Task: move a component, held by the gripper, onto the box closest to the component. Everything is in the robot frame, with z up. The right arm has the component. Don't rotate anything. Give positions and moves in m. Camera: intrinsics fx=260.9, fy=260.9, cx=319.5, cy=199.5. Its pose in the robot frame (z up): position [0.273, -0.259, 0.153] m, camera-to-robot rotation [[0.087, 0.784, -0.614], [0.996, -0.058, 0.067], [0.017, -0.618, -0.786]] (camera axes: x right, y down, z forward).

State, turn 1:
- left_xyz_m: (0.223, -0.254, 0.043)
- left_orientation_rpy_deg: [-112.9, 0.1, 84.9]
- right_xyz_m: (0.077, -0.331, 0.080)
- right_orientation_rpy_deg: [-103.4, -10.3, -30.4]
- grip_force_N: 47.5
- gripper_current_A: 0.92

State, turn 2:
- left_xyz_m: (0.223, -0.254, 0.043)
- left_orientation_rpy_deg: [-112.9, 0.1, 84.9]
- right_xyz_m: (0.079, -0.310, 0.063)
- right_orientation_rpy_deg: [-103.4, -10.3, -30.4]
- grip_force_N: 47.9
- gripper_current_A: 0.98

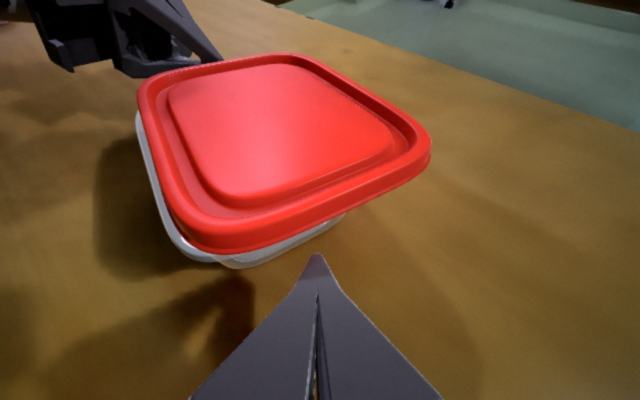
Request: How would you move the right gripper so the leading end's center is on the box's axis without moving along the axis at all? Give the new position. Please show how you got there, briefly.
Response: Now at (0.079, -0.310, 0.063)
Move by (-0.011, -0.017, 0.000)
x: 0.079 - 0.011 = 0.068
y: -0.310 - 0.017 = -0.327
z: 0.063 + 0.000 = 0.063
Answer: (0.068, -0.327, 0.063)
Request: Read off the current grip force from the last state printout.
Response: 47.9 N
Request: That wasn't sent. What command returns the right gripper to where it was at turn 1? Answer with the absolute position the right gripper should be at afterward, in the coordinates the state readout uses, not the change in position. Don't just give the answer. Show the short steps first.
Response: Now at (0.079, -0.310, 0.063)
Move by (-0.002, -0.021, 0.017)
x: 0.079 - 0.002 = 0.077
y: -0.310 - 0.021 = -0.331
z: 0.063 + 0.017 = 0.080
Answer: (0.077, -0.331, 0.080)
